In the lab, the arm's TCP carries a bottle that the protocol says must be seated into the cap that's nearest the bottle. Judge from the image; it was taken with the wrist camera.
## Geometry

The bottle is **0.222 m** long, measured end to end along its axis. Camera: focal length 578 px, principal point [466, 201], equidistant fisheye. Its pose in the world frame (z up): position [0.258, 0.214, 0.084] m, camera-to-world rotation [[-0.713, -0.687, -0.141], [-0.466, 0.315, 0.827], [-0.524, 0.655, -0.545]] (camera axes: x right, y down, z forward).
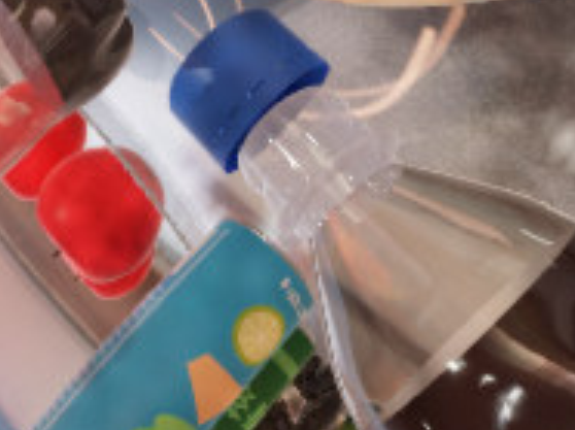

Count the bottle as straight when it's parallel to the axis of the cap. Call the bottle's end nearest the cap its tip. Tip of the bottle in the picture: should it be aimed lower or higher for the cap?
lower
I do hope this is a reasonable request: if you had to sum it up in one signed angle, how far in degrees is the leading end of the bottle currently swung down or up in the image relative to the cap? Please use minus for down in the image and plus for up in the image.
+3°
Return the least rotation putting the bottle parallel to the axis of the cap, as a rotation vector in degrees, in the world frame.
[0, -9, -11]
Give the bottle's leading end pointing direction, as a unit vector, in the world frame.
[0.97, 0.18, -0.16]
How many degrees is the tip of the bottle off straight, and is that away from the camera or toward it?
14°, away from the camera
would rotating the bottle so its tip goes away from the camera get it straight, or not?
no
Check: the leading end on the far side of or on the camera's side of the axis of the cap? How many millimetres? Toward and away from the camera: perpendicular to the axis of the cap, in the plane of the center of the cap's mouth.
Unclear from this view: probably between 1.0 mm to the camera's side and 11.0 mm to the far side. A closer look or another angle would help.
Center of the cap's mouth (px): [263, 105]
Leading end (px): [285, 130]
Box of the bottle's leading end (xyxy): [236, 84, 330, 174]
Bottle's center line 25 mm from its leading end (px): [362, 215]
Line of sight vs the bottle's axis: 67 degrees
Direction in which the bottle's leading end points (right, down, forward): [-0.70, -0.71, 0.10]
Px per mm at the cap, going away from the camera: 1.1
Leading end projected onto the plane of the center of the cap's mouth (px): [263, 109]
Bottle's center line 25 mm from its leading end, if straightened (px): [369, 212]
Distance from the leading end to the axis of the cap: 2.8 mm
